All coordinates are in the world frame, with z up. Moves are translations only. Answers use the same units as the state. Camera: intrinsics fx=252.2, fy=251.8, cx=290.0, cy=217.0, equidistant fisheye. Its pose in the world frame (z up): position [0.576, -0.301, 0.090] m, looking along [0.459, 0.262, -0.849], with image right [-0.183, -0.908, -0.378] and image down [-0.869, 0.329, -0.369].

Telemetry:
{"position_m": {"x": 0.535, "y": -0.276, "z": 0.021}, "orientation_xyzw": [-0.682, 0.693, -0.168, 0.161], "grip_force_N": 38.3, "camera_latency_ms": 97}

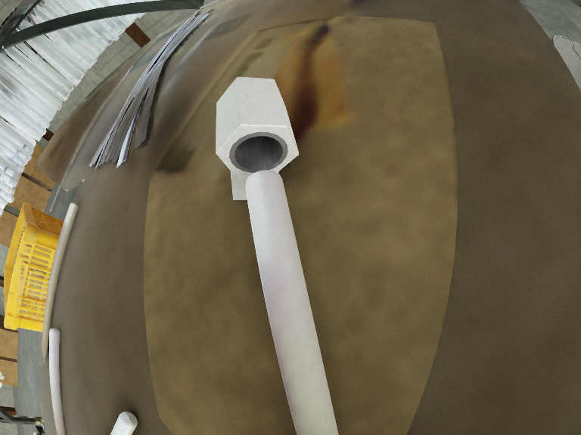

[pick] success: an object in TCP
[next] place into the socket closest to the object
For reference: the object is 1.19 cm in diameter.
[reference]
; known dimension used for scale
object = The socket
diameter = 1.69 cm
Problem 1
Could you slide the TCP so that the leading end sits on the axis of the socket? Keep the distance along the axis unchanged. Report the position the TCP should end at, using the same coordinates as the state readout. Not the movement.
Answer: {"x": 0.535, "y": -0.276, "z": 0.020}

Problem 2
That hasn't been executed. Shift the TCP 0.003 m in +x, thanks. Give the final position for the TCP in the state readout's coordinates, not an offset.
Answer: {"x": 0.538, "y": -0.276, "z": 0.021}
